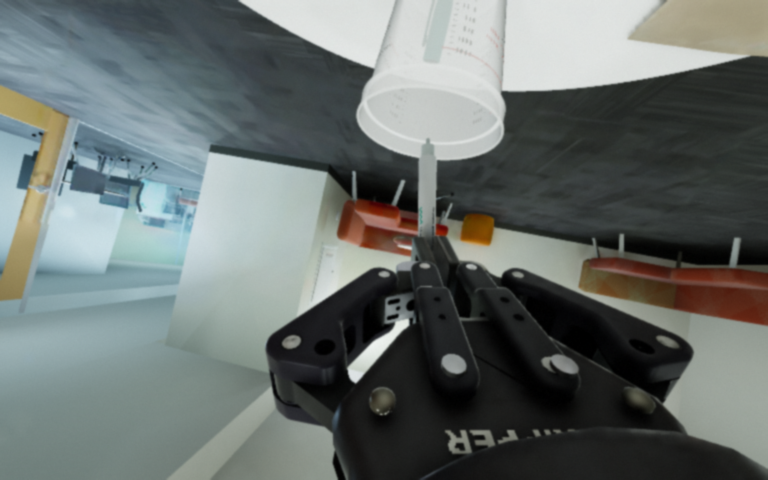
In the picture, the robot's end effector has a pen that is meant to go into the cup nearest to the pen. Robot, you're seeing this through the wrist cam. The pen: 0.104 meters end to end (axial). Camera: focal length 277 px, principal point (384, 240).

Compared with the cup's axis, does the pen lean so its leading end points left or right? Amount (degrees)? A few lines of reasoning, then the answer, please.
Leading end at (427, 138)
50 mm back along its center line: (426, 207)
If it were straight, that would be at (414, 209)
The difference has a component of 11.4 px right
At about 1.52 px/mm, that's 11.4 / 1.52 = 7.5 mm
Its back end leans asin(7.5 / 50) = 9° that way, so its leading end points left
Answer: left, 9°

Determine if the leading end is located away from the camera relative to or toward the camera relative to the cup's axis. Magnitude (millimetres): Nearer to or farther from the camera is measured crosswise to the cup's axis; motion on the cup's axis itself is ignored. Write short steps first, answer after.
Leading end at (427, 138), cup at (426, 132)
Gap along the axis ≈ 0.5 mm
Pushed straight in, it lands at (428, 137)
Its miss has a component of 5.0 px away from the camera
Scale that way ≈ 0.68 px/mm
Offset = 5.0 / 0.68 = 7.4 mm
Answer: away, 7.4 mm

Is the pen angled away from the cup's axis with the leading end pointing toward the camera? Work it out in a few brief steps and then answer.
If it were straight, the pen would be seen about 65° from end-on
It's seen about 58° from end-on
Its back end leans 65 - 58 = 7° toward the camera, so its leading end points away from the camera
Answer: no

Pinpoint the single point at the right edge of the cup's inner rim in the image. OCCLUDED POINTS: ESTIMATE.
(497, 142)

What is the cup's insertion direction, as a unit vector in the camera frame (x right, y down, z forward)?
[0.19, -0.98, 0.06]

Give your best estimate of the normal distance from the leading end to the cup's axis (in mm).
7.4 mm
